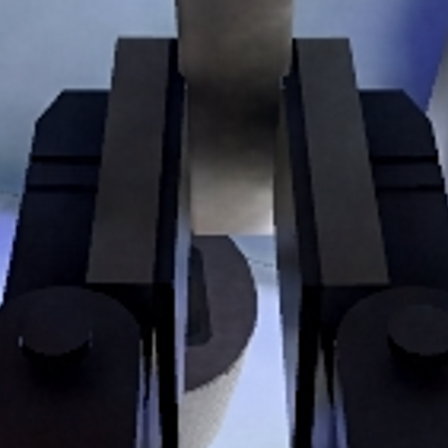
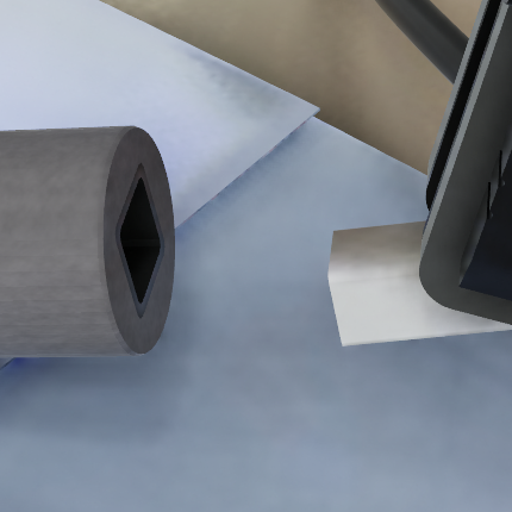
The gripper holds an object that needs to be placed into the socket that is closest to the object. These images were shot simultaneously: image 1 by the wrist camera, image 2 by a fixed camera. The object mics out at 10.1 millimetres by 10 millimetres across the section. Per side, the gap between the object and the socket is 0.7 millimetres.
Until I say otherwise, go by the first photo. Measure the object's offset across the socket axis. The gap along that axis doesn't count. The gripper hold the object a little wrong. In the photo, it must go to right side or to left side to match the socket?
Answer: Left side

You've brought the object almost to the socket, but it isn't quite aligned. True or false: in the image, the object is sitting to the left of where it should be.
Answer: False

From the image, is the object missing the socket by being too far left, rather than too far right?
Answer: No

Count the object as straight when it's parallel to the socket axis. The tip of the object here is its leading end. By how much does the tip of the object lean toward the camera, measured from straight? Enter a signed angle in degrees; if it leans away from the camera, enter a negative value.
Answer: -2.3°

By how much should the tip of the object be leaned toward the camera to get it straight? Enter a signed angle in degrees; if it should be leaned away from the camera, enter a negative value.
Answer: 2.3°

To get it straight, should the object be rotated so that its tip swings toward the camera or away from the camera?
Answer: Toward the camera

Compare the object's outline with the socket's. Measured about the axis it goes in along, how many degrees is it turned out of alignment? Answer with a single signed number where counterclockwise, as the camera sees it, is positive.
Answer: -6.1 degrees

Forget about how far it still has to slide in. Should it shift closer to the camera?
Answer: Yes

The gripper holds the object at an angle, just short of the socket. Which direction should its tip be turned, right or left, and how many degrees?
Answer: Left, 6.4 degrees

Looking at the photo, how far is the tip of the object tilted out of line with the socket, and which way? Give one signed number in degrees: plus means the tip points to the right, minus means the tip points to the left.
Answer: 6.4°
